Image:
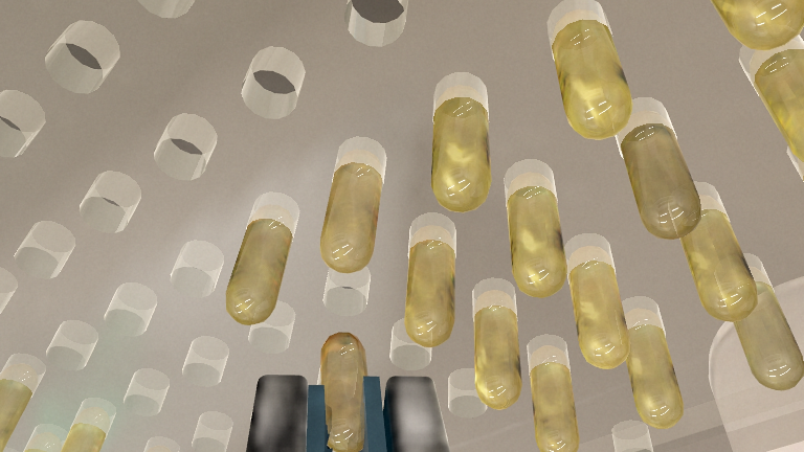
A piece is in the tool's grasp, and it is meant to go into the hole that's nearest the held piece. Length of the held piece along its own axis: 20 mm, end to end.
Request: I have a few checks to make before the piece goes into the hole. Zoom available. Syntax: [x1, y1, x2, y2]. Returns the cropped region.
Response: [190, 192, 450, 452]
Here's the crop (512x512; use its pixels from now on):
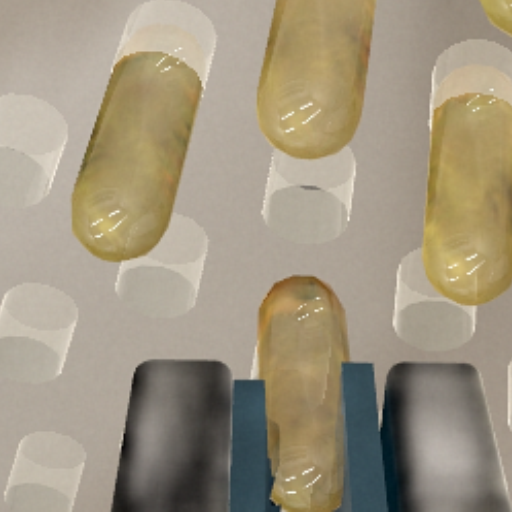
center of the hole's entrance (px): (305, 215)
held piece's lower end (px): (299, 290)
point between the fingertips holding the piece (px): (302, 480)
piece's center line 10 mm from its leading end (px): (305, 390)
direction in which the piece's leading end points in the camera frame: [-0.11, -0.52, 0.85]
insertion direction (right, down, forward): [0.06, -0.66, 0.75]
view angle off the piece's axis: 40°
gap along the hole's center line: 5 mm
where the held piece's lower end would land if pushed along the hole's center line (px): (307, 234)
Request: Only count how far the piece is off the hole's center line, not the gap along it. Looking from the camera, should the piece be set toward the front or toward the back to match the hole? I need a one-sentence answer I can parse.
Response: It should be set toward the front.
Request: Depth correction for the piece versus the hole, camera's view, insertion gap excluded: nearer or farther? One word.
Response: nearer
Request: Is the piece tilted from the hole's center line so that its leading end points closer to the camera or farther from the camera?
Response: farther
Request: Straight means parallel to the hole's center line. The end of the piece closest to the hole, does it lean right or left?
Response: It leans left.
